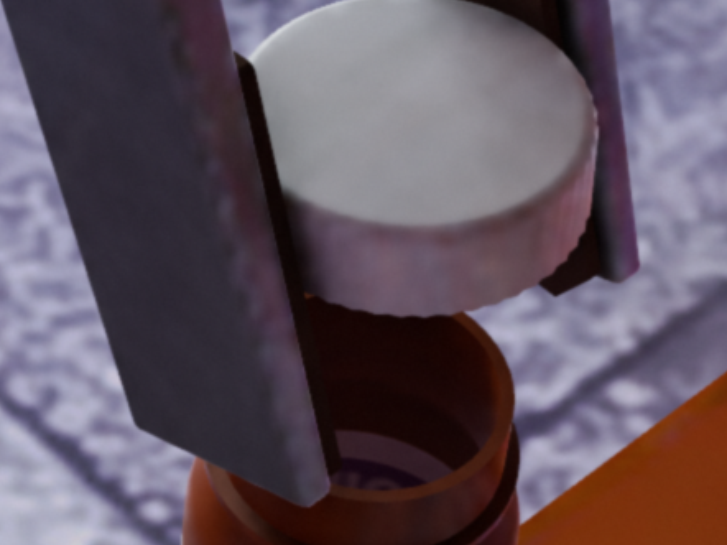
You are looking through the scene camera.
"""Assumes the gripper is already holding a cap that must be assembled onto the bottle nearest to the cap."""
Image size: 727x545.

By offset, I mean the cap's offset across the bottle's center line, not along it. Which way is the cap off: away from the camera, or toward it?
away
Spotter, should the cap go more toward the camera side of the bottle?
Yes
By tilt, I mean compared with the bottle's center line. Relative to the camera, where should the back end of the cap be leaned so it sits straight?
Toward the camera
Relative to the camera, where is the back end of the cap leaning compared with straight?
Away from the camera
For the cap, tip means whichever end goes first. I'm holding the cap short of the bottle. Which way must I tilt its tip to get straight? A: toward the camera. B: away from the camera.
B
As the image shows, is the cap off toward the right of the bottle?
Yes
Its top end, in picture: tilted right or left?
left
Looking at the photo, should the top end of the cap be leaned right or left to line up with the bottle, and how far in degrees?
Right, 4°
